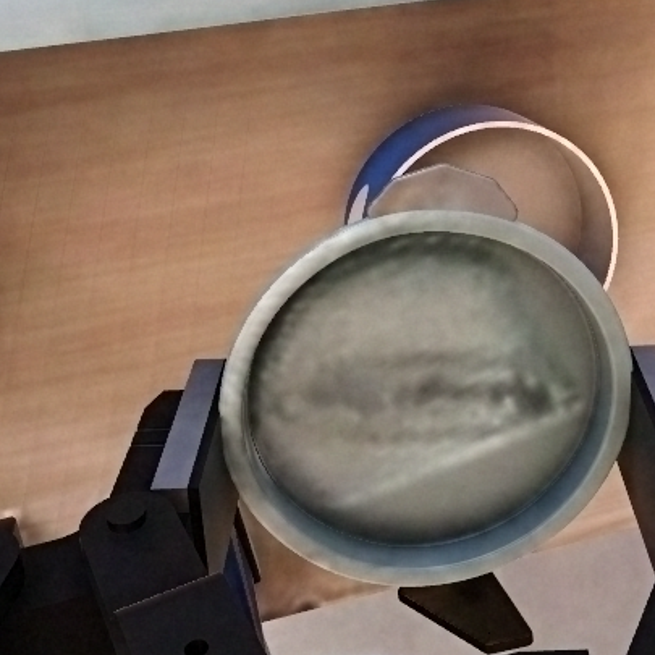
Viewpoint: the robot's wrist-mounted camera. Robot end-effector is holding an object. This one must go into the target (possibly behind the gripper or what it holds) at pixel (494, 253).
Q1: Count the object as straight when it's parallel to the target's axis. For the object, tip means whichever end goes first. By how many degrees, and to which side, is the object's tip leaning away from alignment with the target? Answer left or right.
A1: 7 degrees, right

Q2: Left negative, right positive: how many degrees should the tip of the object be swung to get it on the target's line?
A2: -7°

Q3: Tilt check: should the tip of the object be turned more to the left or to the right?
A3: left

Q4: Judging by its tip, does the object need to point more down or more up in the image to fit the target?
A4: down

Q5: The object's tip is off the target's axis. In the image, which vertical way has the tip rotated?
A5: Up

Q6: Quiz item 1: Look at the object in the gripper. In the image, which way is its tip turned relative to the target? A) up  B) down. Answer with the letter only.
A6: A

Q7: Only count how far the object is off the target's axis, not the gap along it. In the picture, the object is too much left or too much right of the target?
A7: Too much left

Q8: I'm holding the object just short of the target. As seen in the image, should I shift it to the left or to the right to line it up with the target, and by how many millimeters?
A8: To the right, 33.8 mm

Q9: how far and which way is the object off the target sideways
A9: 33.8 mm left
